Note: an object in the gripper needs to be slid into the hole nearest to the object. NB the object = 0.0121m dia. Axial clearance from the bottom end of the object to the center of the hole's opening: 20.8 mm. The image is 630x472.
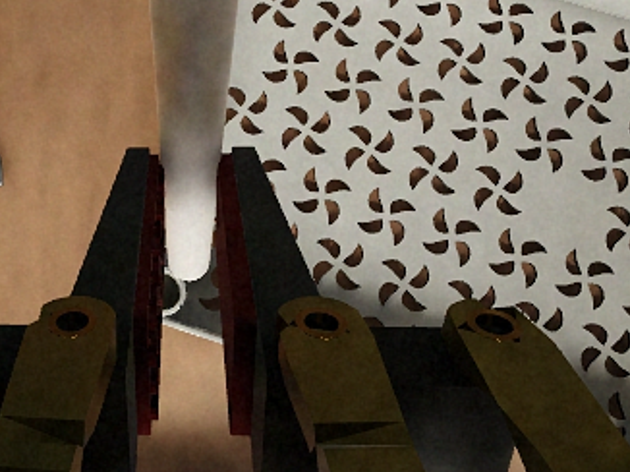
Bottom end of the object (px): (188, 261)
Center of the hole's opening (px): (161, 290)
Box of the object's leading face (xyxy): [168, 241, 209, 281]
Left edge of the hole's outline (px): (142, 290)
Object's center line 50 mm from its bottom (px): (189, 196)
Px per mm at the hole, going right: 3.1
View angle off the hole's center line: 3.5°
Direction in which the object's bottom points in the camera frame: [0.07, 0.38, 0.92]
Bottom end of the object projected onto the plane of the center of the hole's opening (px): (183, 266)
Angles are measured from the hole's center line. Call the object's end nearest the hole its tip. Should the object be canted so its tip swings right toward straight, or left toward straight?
Left
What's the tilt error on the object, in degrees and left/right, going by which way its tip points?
3.7° right
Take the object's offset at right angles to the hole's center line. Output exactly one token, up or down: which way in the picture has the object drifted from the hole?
up
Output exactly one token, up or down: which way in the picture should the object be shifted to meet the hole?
down
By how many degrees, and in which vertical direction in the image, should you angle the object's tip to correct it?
11.9° up
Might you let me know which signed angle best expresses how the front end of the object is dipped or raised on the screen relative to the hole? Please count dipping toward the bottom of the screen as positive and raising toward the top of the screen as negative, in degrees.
+11.9°
